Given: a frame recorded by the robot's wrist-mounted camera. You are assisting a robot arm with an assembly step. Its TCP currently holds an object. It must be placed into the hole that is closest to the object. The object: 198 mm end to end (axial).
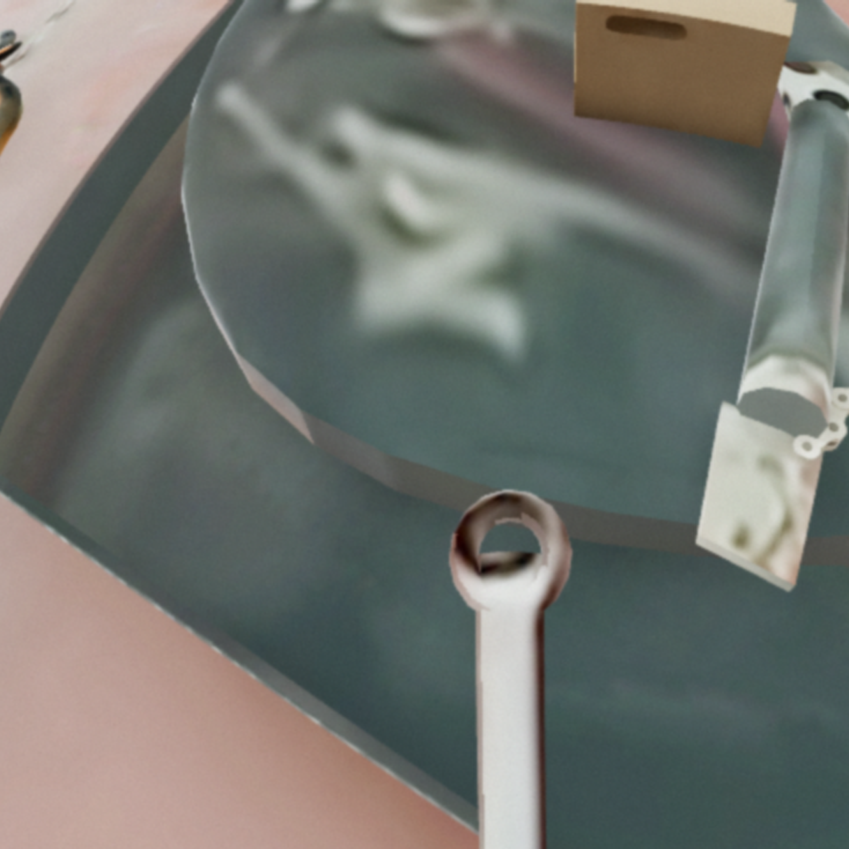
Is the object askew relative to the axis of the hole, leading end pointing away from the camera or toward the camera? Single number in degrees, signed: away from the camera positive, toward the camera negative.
-11
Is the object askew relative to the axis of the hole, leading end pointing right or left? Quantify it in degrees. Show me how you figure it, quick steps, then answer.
Leading end at (509, 489)
50 mm back along its center line: (508, 715)
If it were straight, that would be at (454, 705)
The difference has a component of 57.3 px right
At about 4.79 px/mm, that's 57.3 / 4.79 = 12.0 mm
Its rear end leans asin(12.0 / 50) = 14° that way, so its leading end points left
Answer: Left, 14°
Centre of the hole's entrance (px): (646, 27)
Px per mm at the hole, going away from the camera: 2.2
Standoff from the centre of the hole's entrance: 202.2 mm
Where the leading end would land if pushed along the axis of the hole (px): (661, 31)
